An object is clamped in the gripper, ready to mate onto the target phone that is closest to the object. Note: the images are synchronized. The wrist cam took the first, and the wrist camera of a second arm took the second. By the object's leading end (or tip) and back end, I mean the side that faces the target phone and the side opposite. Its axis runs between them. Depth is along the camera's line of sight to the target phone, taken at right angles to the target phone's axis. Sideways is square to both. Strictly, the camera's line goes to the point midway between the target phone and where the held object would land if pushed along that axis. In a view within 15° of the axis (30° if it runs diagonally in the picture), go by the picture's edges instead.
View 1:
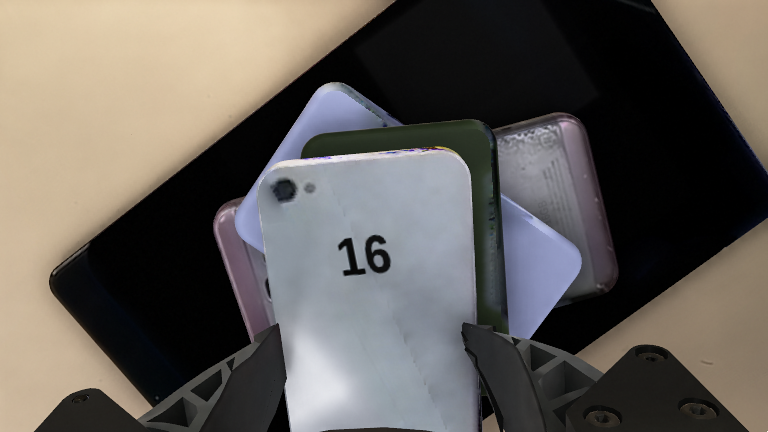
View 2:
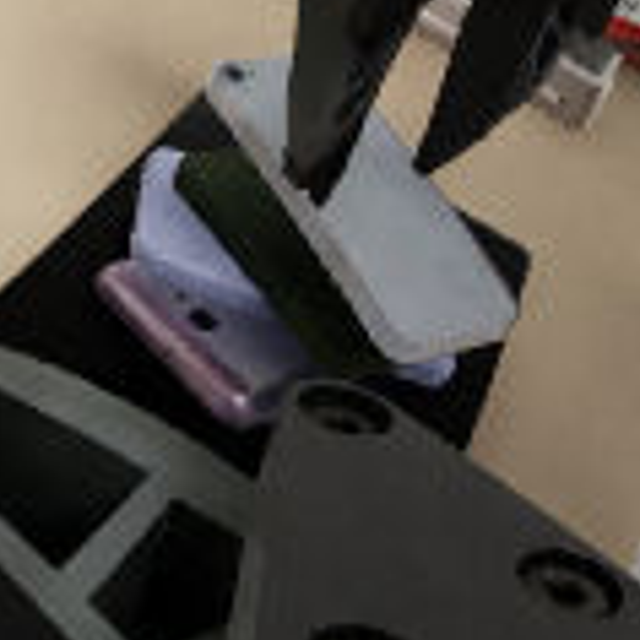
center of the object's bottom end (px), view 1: [378, 334]
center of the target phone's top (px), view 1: [409, 270]
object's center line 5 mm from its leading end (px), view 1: [378, 341]
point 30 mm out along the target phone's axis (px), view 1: [415, 294]
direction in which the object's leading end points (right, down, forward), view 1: [-0.02, -0.27, 0.96]
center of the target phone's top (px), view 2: [326, 237]
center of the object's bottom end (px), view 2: [356, 204]
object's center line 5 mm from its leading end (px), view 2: [364, 191]
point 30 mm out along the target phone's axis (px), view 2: [365, 153]
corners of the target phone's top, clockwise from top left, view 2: [172, 151], [308, 139], [479, 327], [344, 357]
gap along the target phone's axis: 23 mm
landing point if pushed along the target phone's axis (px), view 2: [324, 269]
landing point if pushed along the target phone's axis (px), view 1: [377, 311]
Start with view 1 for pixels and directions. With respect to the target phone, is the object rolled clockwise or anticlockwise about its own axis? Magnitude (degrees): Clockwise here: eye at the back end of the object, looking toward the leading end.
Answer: 0°
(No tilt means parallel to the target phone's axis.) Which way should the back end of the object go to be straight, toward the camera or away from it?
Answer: Toward the camera, by 7°.
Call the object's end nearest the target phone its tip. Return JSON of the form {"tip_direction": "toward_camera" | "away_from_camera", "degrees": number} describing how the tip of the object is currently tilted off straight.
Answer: {"tip_direction": "toward_camera", "degrees": 7}
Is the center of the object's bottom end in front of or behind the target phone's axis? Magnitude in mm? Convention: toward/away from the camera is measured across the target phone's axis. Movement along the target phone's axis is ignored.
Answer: behind, 13 mm
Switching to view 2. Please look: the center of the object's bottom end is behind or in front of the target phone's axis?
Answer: in front
